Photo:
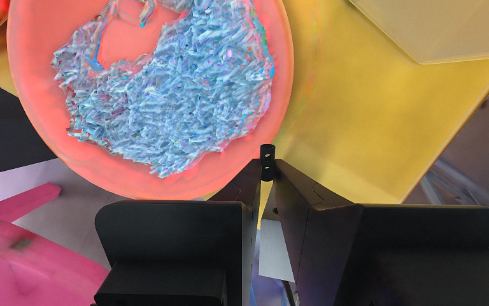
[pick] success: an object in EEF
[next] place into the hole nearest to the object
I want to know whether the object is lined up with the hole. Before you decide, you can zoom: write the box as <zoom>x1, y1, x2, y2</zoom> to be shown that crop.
<zoom>190, 110, 320, 240</zoom>
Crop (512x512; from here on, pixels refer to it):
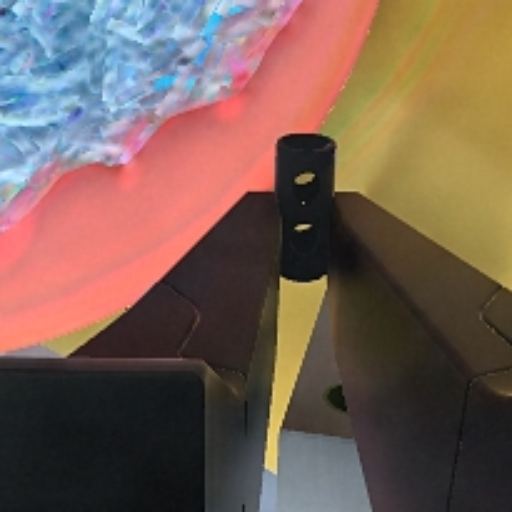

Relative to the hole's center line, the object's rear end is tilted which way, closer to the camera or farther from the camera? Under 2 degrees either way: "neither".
Closer

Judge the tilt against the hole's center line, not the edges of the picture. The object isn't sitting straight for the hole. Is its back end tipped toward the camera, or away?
Toward

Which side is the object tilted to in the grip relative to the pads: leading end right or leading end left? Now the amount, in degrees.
0 degrees

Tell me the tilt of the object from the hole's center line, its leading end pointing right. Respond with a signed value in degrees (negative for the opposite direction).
-1

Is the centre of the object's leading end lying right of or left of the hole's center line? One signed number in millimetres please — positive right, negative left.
-9.1

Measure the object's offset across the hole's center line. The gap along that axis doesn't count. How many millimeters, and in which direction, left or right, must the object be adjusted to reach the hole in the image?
9.1 mm, right

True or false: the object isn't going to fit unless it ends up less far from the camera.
False

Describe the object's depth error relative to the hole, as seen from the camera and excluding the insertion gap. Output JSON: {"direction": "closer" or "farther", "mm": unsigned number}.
{"direction": "closer", "mm": 4.5}
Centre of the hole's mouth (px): (359, 398)
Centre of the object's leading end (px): (300, 270)
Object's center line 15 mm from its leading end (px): (305, 167)
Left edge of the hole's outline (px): (327, 396)
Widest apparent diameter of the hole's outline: 64 px
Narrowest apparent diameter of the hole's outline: 30 px
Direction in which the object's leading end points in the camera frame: [0.00, 0.93, 0.36]
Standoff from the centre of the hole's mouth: 20.3 mm
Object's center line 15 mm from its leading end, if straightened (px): (304, 162)
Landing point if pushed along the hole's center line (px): (295, 407)
